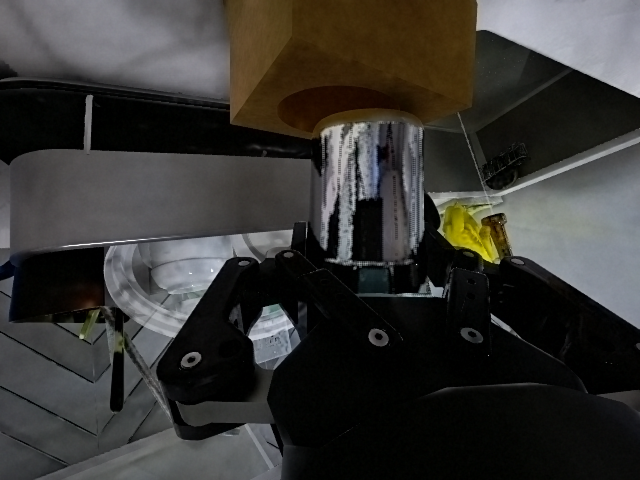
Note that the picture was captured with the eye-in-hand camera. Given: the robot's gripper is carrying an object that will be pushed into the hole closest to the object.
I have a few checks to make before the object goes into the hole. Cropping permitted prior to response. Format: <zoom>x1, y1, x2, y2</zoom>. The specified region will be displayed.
<zoom>150, 10, 490, 350</zoom>
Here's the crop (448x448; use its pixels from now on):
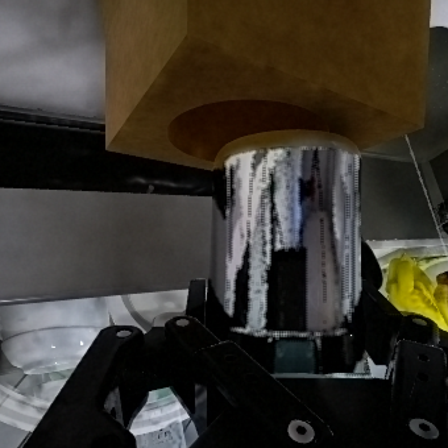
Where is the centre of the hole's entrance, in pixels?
[246, 139]
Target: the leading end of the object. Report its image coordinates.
[285, 150]
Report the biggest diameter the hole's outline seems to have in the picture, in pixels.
162
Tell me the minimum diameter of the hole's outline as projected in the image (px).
65
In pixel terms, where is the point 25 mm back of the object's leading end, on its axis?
[283, 213]
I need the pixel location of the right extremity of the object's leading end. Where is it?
[353, 148]
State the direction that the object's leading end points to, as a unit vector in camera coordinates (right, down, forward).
[0.00, -0.99, -0.13]
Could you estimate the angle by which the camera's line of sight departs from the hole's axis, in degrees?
69
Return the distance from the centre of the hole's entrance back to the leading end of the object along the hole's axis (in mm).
4.8
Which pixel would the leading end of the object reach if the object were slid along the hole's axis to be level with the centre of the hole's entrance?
[285, 137]
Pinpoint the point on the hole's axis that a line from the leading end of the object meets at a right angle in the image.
[246, 151]
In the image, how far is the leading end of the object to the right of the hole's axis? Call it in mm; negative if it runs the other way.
15.6
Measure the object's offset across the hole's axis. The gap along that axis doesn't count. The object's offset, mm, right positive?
15.6 mm
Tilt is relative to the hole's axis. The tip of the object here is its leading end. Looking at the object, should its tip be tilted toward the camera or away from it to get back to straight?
away
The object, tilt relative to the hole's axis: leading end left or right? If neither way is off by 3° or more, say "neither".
neither
